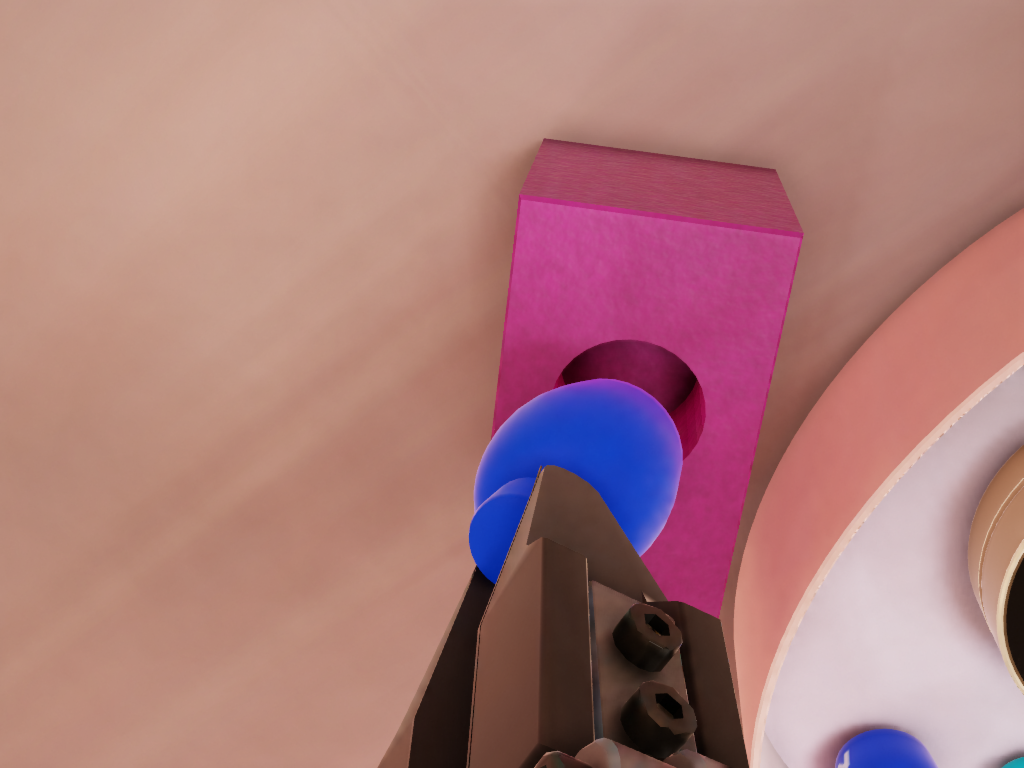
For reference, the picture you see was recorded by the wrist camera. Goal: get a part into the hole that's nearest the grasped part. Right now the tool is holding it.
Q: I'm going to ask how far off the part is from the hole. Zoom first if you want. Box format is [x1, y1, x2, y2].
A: [430, 200, 800, 570]
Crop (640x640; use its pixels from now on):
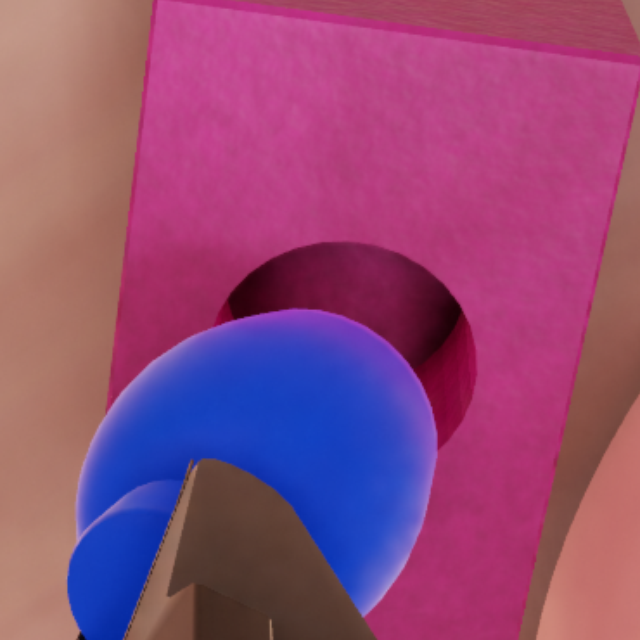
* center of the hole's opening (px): x=340, y=366
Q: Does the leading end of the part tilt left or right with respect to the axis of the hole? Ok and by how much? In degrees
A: right, 15 degrees
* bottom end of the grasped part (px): x=313, y=431
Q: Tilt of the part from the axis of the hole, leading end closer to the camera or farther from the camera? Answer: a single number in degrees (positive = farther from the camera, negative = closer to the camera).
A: 8
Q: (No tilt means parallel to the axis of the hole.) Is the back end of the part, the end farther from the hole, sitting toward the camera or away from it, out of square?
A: Toward the camera
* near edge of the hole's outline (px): x=348, y=241
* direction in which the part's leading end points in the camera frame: [0.37, -0.24, 0.90]
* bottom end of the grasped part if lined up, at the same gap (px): x=334, y=491
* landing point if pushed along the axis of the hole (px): x=322, y=313
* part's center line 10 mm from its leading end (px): x=279, y=465
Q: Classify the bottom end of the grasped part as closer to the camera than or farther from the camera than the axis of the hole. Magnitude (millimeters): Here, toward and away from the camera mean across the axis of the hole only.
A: closer, 6 mm
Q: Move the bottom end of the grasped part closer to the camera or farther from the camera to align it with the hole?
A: farther
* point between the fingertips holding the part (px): x=177, y=552
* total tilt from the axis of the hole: 17 degrees
